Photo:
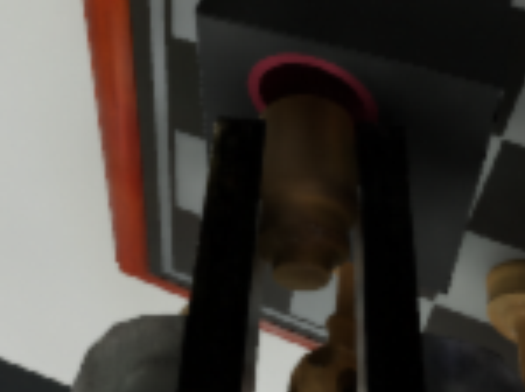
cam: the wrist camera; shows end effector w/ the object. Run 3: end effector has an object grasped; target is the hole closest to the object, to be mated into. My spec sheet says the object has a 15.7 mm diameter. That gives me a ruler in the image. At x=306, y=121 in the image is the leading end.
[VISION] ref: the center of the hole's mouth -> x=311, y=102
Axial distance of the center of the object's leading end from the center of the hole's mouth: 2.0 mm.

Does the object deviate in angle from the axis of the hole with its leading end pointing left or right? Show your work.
Leading end at x=306, y=121
20 mm back along its center line: x=302, y=252
If it were straight, that would be at x=265, y=243
The difference has a component of 38.2 px right
At about 7.74 px/mm, that's 38.2 / 7.74 = 4.9 mm
Its tail end leans asin(4.9 / 20) = 14° that way, so its leading end points left
Answer: Left
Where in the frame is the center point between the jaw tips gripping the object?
x=305, y=165
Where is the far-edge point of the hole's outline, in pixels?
x=300, y=133
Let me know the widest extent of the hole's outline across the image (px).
113
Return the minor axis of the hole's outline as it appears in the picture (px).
68
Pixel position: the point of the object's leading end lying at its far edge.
x=297, y=148
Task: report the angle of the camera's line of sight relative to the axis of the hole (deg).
54
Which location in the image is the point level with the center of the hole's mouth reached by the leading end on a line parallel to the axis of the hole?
x=309, y=111
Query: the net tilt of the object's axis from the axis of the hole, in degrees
14
